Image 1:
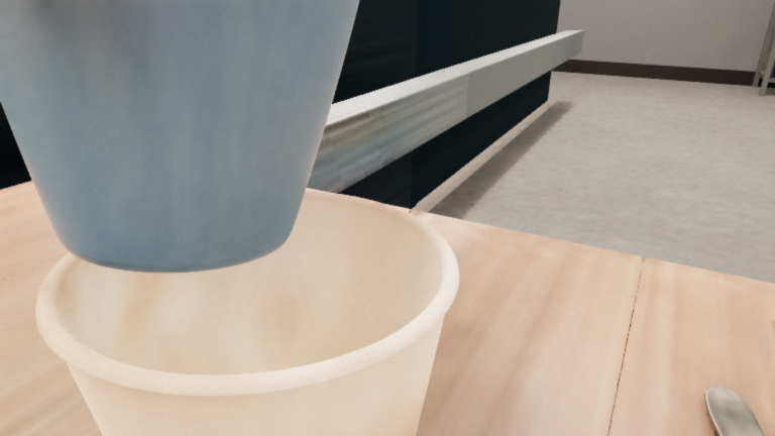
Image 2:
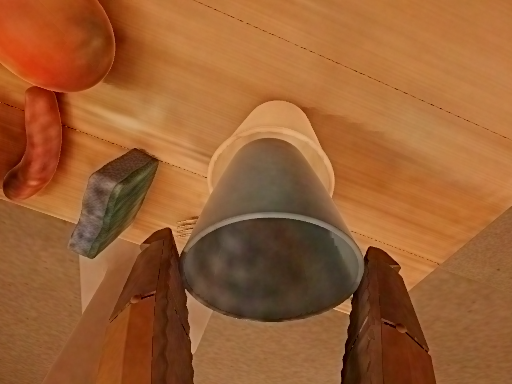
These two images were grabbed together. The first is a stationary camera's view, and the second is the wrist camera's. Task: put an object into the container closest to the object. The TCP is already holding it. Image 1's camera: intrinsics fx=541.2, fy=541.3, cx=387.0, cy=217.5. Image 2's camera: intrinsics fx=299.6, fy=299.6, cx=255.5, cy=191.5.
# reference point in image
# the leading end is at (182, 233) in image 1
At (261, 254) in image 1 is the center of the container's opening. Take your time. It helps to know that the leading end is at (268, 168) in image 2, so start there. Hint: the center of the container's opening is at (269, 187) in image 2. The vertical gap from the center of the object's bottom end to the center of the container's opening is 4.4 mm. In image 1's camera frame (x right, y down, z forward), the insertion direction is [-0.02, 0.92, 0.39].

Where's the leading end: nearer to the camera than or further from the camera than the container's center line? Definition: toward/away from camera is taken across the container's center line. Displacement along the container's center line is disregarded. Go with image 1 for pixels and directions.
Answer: Further

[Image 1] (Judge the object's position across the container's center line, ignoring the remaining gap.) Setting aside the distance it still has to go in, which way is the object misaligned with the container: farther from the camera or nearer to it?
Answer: Farther

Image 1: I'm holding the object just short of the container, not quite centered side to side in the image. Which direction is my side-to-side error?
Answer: Leftward.

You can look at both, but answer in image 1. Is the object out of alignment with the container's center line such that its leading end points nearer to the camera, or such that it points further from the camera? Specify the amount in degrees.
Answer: 3° nearer

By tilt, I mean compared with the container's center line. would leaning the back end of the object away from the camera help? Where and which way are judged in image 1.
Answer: no

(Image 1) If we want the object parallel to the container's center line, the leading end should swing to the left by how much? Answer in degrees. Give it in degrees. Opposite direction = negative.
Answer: -6

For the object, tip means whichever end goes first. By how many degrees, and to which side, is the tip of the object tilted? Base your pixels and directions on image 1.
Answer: 6° to the left
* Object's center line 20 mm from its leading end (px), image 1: (180, 147)
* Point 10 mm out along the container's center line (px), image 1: (258, 214)
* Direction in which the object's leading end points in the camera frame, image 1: [-0.10, 0.95, 0.31]
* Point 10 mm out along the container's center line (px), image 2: (268, 196)
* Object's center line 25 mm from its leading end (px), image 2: (268, 193)
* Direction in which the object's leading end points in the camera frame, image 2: [0.02, -0.65, 0.76]
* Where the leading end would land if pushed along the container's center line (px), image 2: (268, 165)
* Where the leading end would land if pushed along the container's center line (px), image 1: (185, 250)
